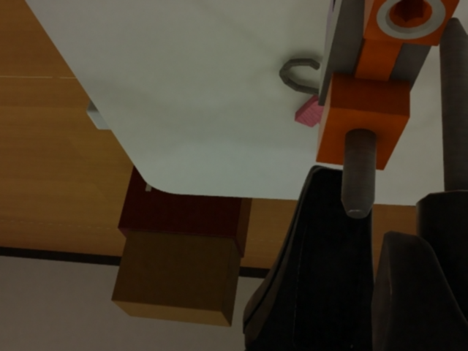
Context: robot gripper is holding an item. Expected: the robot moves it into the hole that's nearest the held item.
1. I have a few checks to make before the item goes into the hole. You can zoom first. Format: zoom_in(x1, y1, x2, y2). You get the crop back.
zoom_in(248, 0, 468, 220)
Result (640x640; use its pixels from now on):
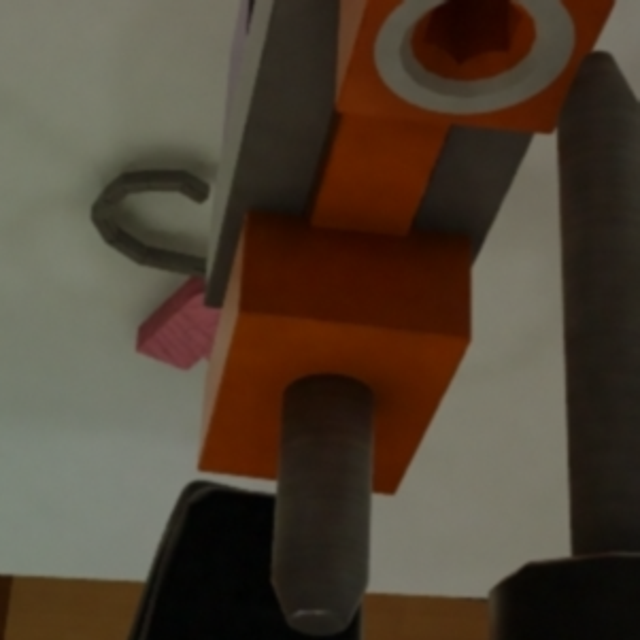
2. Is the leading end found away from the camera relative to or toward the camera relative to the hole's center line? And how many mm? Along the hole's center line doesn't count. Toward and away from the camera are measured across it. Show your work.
Leading end at (596, 55), hole at (472, 48)
Gap along the axis ≈ 2.9 mm
Pushed straight in, it lands at (595, 26)
Its miss has a component of 7.3 px toward the camera
Scale that way ≈ 9.3 px/mm
Offset = 7.3 / 9.3 = 0.8 mm
Final answer: 0.8 mm toward
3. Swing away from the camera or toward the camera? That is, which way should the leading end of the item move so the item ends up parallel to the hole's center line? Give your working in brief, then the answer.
Leading end at (596, 55)
30 mm back along its center line: (612, 437)
If it were straight, that would be at (613, 390)
The difference has a component of 59.5 px away from the camera
At about 7.68 px/mm, that's 59.5 / 7.68 = 7.7 mm
Its tail end leans asin(7.7 / 30) = 15° that way, so its leading end points toward the camera
Final answer: away
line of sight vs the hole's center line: 46°
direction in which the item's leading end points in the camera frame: [0.05, -0.97, 0.23]
